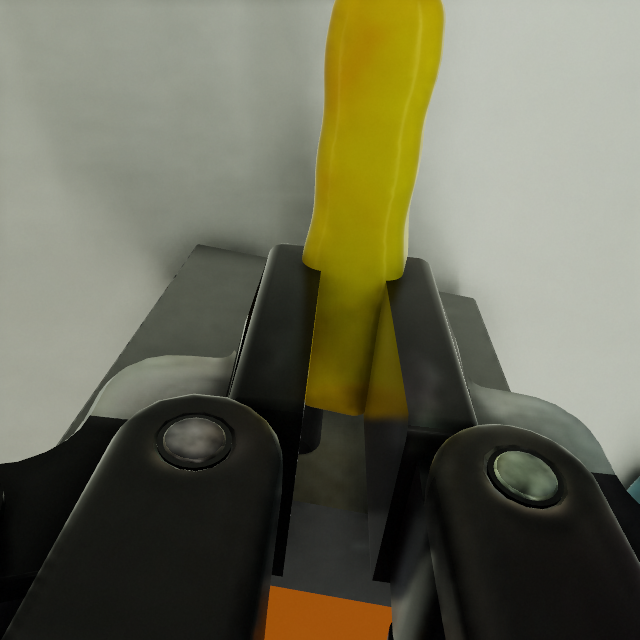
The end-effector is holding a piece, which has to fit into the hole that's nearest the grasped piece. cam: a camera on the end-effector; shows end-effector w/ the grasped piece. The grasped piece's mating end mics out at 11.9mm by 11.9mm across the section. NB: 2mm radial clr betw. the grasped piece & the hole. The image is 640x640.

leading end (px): [336, 395]
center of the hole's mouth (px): [270, 413]
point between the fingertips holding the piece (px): [339, 315]
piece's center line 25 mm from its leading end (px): [359, 237]
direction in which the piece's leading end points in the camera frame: [-0.11, 0.88, 0.47]
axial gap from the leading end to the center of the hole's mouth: 5.0 mm
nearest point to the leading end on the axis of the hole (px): [275, 386]
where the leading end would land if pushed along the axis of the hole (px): [329, 422]
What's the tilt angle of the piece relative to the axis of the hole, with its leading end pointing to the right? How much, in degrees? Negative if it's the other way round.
+4
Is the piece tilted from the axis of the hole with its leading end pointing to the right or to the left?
right
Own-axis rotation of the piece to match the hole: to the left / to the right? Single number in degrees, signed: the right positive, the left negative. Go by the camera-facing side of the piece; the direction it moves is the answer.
+9
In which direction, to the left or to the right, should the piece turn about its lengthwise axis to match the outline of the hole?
right
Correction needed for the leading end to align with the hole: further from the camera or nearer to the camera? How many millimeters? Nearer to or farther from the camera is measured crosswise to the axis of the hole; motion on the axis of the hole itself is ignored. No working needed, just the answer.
1.0 mm nearer
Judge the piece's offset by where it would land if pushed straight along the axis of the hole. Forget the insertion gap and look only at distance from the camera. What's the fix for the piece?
Move it toward the camera.
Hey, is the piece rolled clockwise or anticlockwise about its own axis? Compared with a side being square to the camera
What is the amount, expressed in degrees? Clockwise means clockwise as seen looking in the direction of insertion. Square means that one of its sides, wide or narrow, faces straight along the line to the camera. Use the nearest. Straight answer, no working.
6° clockwise
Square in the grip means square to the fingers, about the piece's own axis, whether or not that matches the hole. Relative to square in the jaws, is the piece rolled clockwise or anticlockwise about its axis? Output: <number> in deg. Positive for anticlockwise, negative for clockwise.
-10
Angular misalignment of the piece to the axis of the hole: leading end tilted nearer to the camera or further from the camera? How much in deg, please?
0°
